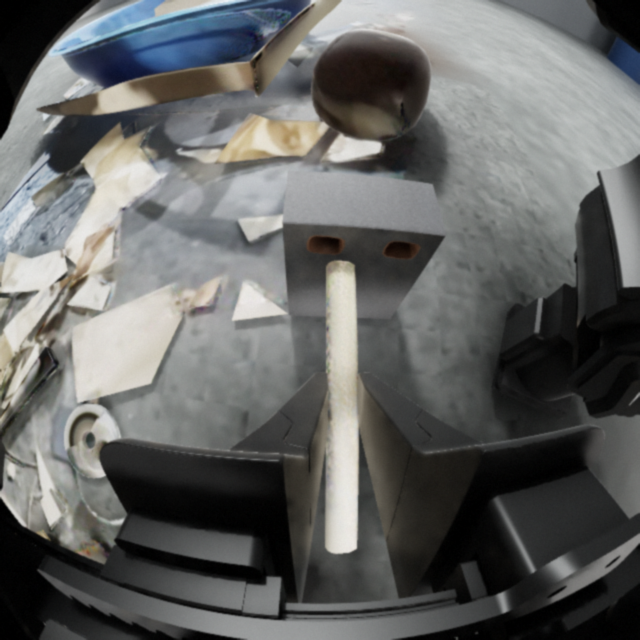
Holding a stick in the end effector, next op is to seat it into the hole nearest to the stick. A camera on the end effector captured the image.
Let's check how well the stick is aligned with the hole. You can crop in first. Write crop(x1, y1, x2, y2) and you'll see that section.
crop(250, 200, 440, 390)
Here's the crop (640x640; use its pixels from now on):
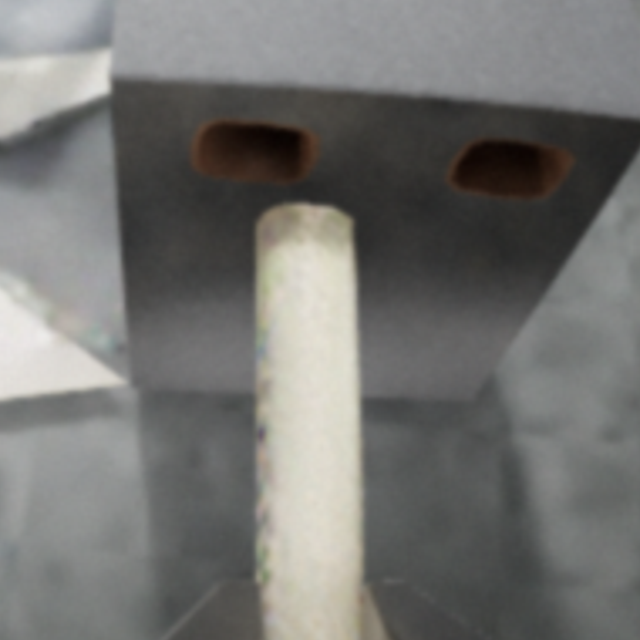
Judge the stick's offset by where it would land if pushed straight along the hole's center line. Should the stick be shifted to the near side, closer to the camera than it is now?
Yes
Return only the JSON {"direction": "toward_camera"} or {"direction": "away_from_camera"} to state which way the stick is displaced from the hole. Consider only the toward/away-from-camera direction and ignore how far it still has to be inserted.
{"direction": "away_from_camera"}
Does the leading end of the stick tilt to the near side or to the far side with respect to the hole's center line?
Near side
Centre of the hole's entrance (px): (254, 152)
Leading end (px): (303, 217)
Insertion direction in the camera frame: [0.01, -0.93, 0.37]
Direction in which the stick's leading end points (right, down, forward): [0.00, -0.96, 0.28]
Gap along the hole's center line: 8.1 mm
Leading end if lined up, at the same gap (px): (254, 208)
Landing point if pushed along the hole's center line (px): (302, 161)
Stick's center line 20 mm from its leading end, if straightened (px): (305, 371)
